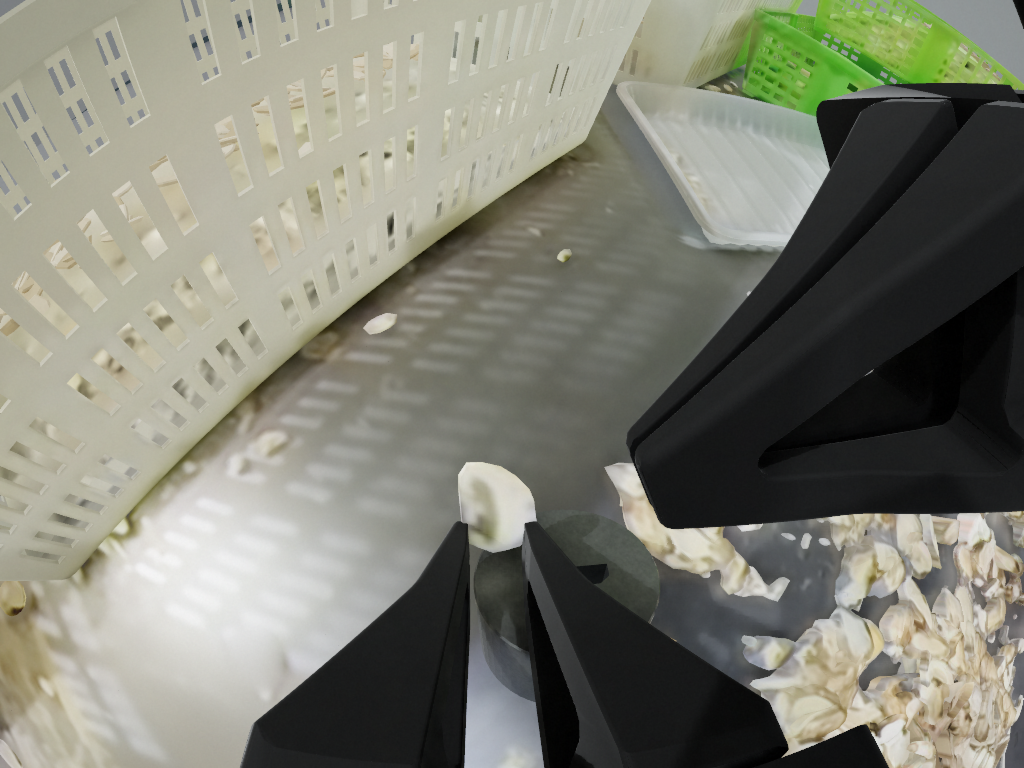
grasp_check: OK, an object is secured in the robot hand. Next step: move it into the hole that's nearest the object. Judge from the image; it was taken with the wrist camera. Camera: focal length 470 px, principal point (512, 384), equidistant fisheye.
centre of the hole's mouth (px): (568, 576)
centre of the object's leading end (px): (504, 549)
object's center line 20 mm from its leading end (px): (492, 498)
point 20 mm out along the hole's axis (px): (574, 529)
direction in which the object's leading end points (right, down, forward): [0.12, 0.82, 0.57]
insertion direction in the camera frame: [0.01, 0.84, 0.54]
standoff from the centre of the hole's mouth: 7.9 mm
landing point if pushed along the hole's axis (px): (505, 566)
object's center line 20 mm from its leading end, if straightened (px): (503, 495)

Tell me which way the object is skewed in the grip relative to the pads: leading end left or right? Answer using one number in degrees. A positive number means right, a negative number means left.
9

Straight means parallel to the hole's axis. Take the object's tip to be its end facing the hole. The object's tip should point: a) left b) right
a

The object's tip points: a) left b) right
b

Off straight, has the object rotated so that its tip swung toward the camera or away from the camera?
Away from the camera

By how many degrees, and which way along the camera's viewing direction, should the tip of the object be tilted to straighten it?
2° toward the camera

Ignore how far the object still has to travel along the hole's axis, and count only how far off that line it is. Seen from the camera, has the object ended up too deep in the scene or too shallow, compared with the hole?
Too deep

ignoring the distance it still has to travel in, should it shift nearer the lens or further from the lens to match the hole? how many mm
nearer the lens, 2.4 mm
